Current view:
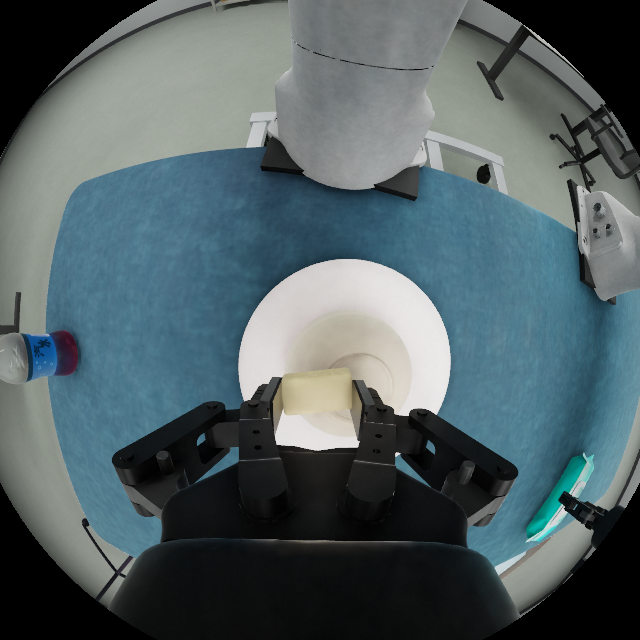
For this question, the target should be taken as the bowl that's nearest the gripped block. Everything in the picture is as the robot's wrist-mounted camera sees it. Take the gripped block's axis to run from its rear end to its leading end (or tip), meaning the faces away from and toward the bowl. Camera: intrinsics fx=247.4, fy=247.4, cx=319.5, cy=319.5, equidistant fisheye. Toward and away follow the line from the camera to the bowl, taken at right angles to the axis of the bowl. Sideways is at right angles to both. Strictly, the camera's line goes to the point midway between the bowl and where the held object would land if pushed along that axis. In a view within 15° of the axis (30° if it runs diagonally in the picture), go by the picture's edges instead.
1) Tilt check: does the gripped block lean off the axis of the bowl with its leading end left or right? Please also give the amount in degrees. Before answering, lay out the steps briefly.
Leading end at (316, 387)
10 mm back along its center line: (316, 392)
If it were straight, that would be at (317, 391)
The difference has a component of 0.6 px left
At about 1.63 px/mm, that's 0.6 / 1.63 = 0.4 mm
Its rear end leans asin(0.4 / 10) = 2° that way, so its leading end points right
Answer: right, 2°

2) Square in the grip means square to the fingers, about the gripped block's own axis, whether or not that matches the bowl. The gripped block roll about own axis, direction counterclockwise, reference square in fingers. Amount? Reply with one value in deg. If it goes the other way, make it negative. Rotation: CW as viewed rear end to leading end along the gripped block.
9

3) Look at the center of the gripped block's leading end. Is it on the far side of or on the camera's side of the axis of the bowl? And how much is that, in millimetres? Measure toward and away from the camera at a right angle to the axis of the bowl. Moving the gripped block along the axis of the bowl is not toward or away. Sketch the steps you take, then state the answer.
Leading end at (316, 387), bowl at (358, 388)
Gap along the axis ≈ 8.6 mm
Pushed straight on, it lands at (316, 384)
Its miss has a component of 18.6 px towards the camera
Scale that way ≈ 1.38 px/mm
Offset = 18.6 / 1.38 = 13.5 mm
Answer: camera's side, 13.5 mm
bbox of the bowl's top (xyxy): [322, 353, 392, 421]
